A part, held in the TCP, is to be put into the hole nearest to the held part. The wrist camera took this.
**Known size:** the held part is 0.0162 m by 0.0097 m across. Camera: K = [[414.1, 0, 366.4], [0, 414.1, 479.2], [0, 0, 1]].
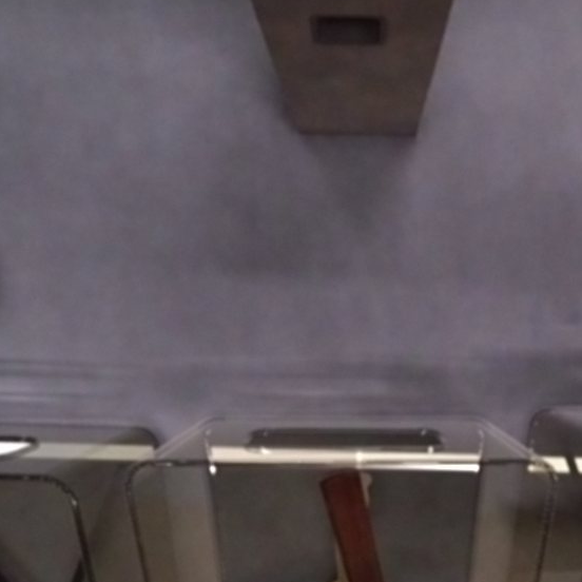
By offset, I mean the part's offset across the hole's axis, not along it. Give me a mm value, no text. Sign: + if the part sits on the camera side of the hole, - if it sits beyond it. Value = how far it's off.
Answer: -5
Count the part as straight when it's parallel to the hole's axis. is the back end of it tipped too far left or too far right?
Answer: right
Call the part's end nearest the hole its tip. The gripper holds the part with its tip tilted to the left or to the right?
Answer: The tip is tilted to the left.
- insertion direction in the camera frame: [0.01, -0.93, -0.36]
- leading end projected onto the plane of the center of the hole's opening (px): [332, 41]
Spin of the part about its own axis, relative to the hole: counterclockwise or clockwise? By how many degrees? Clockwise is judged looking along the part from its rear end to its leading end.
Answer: 9 deg clockwise
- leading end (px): [337, 471]
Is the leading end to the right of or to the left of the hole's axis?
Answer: left
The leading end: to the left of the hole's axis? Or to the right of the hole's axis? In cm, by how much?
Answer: 0.5 cm left
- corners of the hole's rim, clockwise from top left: [314, 16], [380, 18], [379, 43], [319, 42]
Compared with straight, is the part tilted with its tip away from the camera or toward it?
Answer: It's tilted with its tip away from the camera.
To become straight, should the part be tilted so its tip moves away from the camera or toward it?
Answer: It should be tilted so its tip moves toward the camera.
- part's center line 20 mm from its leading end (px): [349, 518]
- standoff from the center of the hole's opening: 12.8 cm
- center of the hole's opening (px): [348, 30]
